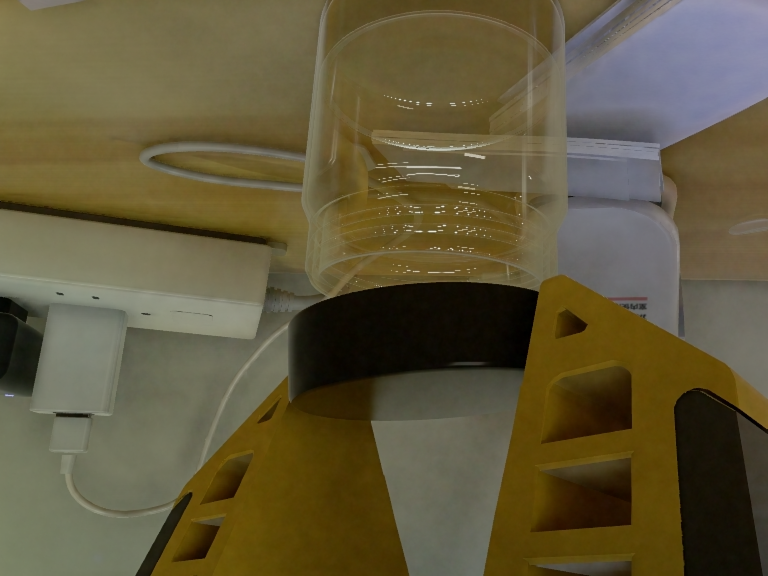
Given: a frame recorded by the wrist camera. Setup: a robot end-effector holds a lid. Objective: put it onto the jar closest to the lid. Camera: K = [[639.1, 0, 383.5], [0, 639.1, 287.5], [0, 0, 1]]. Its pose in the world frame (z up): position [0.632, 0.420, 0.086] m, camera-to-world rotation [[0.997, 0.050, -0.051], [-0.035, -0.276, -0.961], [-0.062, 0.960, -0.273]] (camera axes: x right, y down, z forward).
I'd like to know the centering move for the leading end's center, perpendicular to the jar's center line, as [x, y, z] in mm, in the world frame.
[0.1, -0.1, 0.0]
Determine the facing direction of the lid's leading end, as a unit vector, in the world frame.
[-0.12, -0.06, -0.99]
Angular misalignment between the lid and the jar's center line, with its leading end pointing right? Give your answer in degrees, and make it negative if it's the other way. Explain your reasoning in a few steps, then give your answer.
Leading end at (426, 323)
10 mm back along its center line: (431, 378)
If it were straight, that would be at (424, 379)
The difference has a component of 7.1 px right
At about 5.72 px/mm, that's 7.1 / 5.72 = 1.2 mm
Its tail end leans asin(1.2 / 10) = 7° that way, so its leading end points left
Final answer: -7
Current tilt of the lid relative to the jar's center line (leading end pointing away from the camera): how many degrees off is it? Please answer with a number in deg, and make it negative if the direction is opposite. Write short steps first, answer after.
Leading end at (426, 323)
10 mm back along its center line: (431, 378)
If it were straight, that would be at (424, 379)
The difference has a component of 0.5 px towards the camera
At about 0.8 px/mm, that's 0.5 / 0.8 = 0.6 mm
Its tail end leans asin(0.6 / 10) = 3° that way, so its leading end points away from the camera
Final answer: 3
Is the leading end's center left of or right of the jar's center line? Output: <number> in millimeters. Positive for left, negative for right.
0.1
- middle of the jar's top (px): (428, 289)
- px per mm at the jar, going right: 5.5
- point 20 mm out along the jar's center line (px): (423, 399)
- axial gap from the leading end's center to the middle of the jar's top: 6.5 mm
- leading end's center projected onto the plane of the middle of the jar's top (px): (428, 288)
